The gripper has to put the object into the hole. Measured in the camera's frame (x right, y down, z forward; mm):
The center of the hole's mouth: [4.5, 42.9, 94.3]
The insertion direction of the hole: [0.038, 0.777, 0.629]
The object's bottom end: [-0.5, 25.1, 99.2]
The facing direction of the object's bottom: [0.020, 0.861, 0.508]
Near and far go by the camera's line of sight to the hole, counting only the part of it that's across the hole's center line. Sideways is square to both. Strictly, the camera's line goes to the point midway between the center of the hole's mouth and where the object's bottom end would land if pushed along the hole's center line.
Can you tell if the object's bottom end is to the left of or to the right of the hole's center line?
left
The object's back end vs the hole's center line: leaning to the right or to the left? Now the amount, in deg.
1 deg right
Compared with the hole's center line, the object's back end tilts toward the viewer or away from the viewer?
away
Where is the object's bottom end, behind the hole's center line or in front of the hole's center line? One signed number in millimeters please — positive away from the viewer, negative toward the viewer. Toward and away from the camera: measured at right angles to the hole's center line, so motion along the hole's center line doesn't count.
15.2
